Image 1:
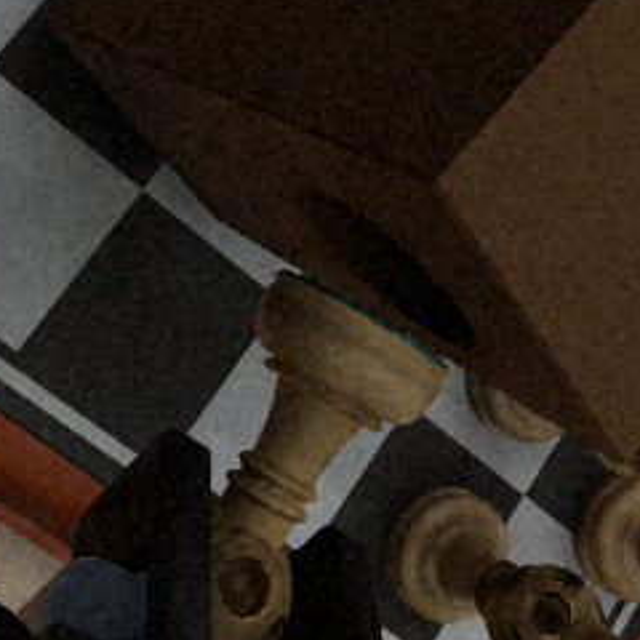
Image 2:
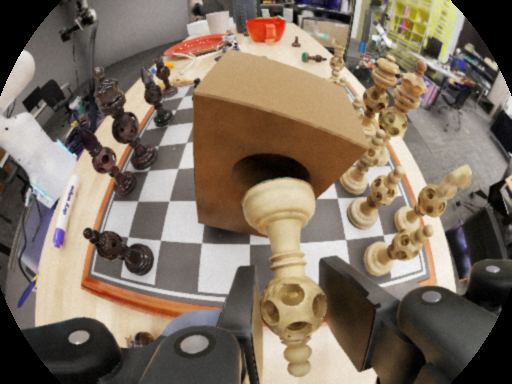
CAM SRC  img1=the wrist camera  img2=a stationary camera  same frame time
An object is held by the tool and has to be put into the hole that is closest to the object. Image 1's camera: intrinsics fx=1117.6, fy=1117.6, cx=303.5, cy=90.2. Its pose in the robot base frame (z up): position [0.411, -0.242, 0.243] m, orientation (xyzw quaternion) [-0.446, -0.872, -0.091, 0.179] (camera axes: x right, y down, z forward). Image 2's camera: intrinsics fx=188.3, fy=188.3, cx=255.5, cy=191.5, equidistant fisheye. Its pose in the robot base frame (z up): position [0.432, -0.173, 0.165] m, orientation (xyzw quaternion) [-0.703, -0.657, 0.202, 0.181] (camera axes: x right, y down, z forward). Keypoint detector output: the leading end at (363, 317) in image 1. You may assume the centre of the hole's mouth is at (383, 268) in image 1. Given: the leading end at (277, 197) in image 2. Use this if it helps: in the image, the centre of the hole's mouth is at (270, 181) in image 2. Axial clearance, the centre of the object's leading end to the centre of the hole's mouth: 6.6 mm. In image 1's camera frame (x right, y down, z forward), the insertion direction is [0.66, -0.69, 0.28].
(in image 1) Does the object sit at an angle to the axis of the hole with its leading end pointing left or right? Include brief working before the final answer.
Leading end at (363, 317)
30 mm back along its center line: (257, 510)
If it were straight, that would be at (220, 482)
The difference has a component of 46.0 px right
At about 7.45 px/mm, that's 46.0 / 7.45 = 6.2 mm
Its tail end leans asin(6.2 / 30) = 12° that way, so its leading end points left
So: left
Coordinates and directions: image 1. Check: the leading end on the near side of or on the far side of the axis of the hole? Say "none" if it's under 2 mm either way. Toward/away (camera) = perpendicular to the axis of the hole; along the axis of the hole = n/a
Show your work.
Image 1: leading end at (363, 317), hole at (383, 268)
Image 2: leading end at (277, 197), hole at (270, 181)
Let g be the gap along the axis, d the offset away from image 1's camera, and s the offset to the right in image 1
s ≈ 2.4 mm
In image 1 it looks 7.2 mm out along the axis: 0.98 g + 0.22 d = 7.2
In image 2 it looks 3.7 mm across the axis (right is positive): 0.48 d + 0.88 s = 3.7
Solving: g = 6.6 mm, d = 3.3 mm
So: far side
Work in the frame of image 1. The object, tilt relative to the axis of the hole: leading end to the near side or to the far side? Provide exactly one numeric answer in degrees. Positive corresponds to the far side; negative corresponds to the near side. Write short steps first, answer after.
If it were straight, the object would be seen about 80° from end-on
It's seen about 84° from end-on
Its tail end leans 84 - 80 = 4° to the far side, so its leading end points to the near side
So: -4
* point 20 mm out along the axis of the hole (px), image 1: (290, 375)
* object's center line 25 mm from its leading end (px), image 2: (287, 258)
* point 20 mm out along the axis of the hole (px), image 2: (265, 226)
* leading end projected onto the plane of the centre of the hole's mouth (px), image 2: (278, 184)
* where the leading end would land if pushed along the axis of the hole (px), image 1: (392, 283)
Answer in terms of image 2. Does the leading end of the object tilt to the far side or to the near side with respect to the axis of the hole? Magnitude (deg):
2° to the far side
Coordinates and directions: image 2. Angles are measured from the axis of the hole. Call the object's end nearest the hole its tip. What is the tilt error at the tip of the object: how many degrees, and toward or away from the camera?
2° away from the camera
